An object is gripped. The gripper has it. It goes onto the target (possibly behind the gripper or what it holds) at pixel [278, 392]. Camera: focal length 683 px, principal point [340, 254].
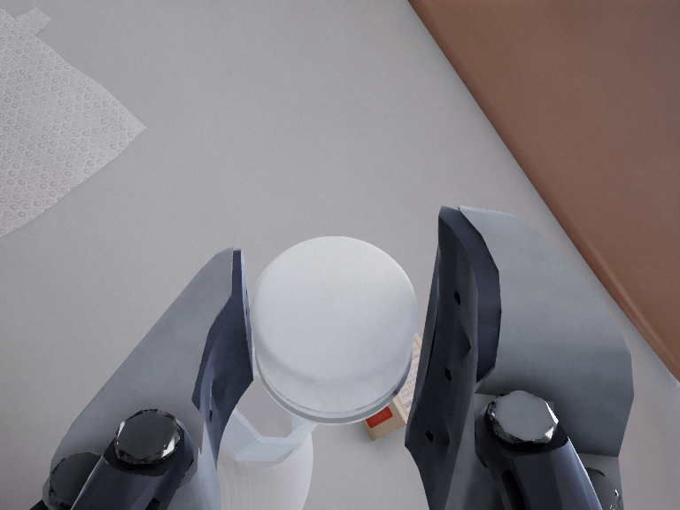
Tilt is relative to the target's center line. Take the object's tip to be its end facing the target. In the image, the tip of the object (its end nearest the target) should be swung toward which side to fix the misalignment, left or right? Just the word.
left

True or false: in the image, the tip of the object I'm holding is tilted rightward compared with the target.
True

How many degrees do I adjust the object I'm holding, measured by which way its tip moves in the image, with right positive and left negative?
-26.1°
